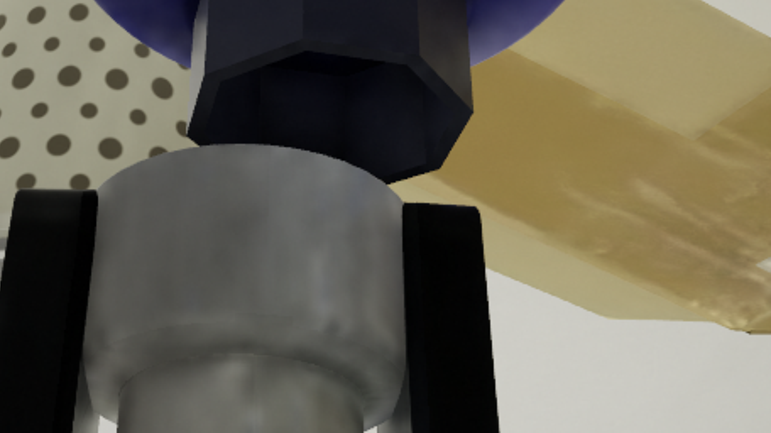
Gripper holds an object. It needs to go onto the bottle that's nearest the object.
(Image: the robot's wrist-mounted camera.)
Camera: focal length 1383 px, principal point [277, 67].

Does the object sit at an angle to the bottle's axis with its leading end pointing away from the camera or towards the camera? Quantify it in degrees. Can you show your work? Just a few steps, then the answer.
If it were straight, the object would be seen about 61° from end-on
It's seen about 61° from end-on
Its rear end leans 61 - 61 = 0°
Answer: 0°
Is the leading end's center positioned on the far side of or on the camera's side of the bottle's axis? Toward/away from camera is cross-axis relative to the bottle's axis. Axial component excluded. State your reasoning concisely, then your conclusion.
Leading end at [247, 228], bottle at [327, 124]
Gap along the axis ≈ 2.7 mm
Pushed straight on, it lands at [248, 201]
Its miss has a component of 78.3 px away from the camera
Scale that way ≈ 6.1 px/mm
Offset = 78.3 / 6.1 = 12.8 mm
Answer: Far side
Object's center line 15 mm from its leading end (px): [242, 390]
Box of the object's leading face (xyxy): [82, 140, 412, 301]
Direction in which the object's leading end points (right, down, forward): [0.02, -0.81, 0.58]
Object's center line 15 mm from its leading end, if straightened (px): [242, 391]
